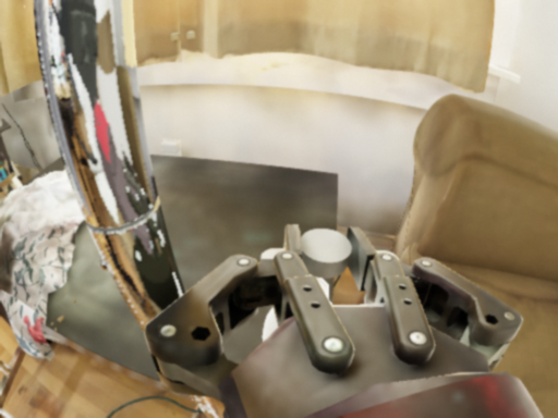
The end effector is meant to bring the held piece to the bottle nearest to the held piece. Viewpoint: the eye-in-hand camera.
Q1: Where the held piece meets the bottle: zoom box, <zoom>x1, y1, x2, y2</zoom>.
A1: <zoom>250, 230, 360, 340</zoom>
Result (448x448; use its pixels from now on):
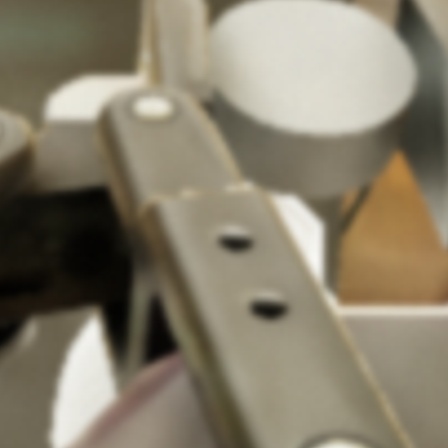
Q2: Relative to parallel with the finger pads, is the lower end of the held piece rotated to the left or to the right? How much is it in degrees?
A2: left, 0.1 degrees
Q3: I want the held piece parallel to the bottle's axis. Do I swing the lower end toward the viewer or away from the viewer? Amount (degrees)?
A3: away, 3.5 degrees
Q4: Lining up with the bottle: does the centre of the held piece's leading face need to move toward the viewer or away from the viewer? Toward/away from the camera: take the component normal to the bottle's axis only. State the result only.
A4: toward
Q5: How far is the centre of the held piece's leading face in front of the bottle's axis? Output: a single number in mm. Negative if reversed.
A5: -6.4
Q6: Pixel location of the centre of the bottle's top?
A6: (247,239)
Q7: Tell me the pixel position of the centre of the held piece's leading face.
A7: (298,123)
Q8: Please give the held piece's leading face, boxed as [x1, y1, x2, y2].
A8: [196, 58, 398, 197]
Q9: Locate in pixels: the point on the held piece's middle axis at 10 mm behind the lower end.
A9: (308,71)
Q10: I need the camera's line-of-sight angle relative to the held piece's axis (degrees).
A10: 47.8 degrees
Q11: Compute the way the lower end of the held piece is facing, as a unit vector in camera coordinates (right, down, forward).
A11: [-0.04, 0.84, 0.55]
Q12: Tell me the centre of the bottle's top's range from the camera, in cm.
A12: 17.9 cm
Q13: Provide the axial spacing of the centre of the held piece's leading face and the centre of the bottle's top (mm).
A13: 20.3 mm
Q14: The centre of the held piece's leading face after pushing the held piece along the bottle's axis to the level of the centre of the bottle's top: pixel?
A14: (280,212)
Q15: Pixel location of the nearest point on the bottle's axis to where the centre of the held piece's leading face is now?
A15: (264,150)
